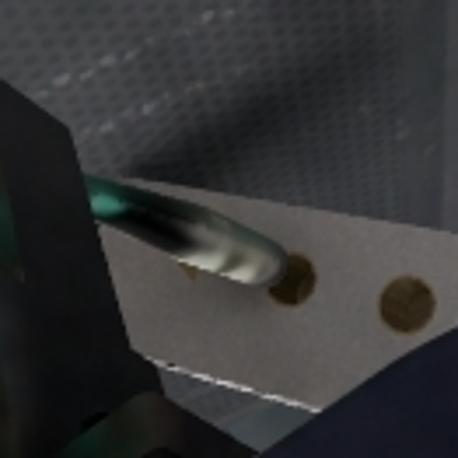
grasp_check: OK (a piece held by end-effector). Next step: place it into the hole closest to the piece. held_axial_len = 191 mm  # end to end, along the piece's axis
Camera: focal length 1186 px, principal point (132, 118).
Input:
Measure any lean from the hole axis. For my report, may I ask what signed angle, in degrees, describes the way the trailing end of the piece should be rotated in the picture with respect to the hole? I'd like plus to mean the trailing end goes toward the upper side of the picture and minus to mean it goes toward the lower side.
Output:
+2°
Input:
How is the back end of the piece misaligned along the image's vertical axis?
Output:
Tilted down
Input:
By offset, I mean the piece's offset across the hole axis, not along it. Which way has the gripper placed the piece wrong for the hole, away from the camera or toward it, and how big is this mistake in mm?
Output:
Toward the camera, 3.8 mm.
